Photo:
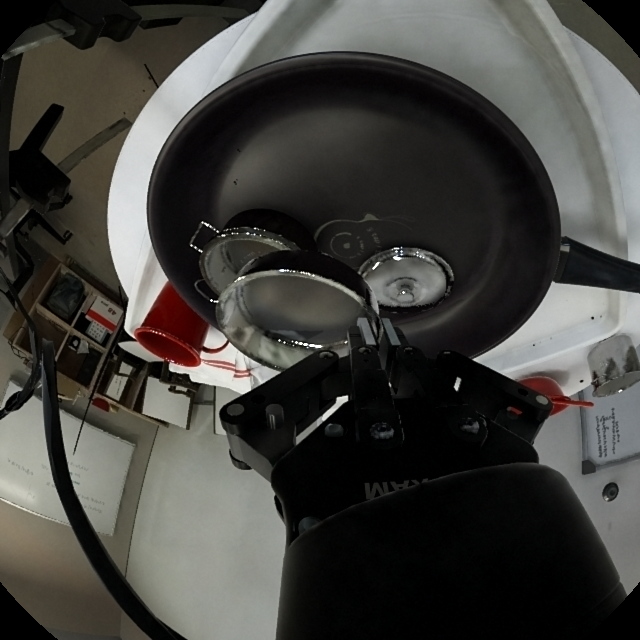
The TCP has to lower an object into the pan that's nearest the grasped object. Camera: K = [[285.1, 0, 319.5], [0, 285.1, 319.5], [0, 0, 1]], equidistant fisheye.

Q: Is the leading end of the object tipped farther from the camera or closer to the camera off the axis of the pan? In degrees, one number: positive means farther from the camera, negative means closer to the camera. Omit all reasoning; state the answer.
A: +6
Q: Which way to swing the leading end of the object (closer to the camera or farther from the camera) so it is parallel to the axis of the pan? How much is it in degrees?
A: 6° closer
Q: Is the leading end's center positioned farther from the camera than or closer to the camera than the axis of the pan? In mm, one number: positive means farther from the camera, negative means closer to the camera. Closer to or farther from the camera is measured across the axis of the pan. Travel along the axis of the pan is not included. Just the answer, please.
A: -16.5
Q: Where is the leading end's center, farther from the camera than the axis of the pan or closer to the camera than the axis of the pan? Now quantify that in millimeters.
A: 16.5 mm closer
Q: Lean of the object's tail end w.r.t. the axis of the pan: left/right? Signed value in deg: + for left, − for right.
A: 0
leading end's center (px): (304, 304)
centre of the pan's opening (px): (343, 291)
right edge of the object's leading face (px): (372, 317)
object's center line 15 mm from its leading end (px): (300, 323)
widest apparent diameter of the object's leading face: 139 px
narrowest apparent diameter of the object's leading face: 94 px
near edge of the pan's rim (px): (398, 69)
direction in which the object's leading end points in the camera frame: [0.14, -0.77, 0.63]
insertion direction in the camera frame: [0.16, -0.83, 0.54]
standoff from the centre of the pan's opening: 29.9 mm
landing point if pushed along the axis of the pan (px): (312, 270)
